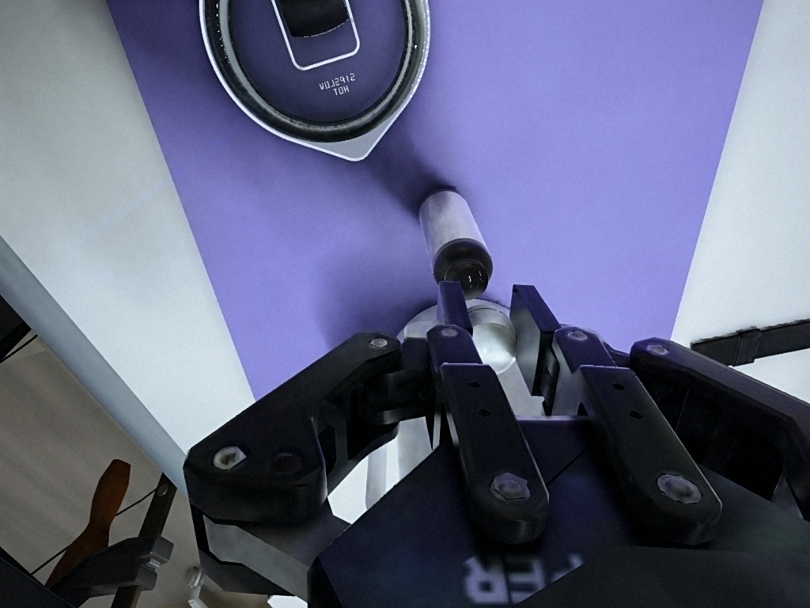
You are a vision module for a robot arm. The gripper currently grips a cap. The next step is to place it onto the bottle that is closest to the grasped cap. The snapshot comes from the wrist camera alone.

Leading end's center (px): (481, 331)
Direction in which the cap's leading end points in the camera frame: [-0.01, -0.43, 0.90]
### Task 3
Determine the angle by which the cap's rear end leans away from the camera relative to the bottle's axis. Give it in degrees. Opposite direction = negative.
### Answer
-10
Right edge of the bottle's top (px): (487, 276)
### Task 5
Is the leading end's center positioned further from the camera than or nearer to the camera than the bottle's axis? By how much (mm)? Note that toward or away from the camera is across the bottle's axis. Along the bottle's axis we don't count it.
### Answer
Further, 7.8 mm
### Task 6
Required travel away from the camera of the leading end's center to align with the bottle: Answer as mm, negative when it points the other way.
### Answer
-7.8
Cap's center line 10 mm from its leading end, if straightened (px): (487, 349)
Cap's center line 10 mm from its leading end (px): (486, 345)
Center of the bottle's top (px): (467, 283)
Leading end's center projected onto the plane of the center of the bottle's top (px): (471, 299)
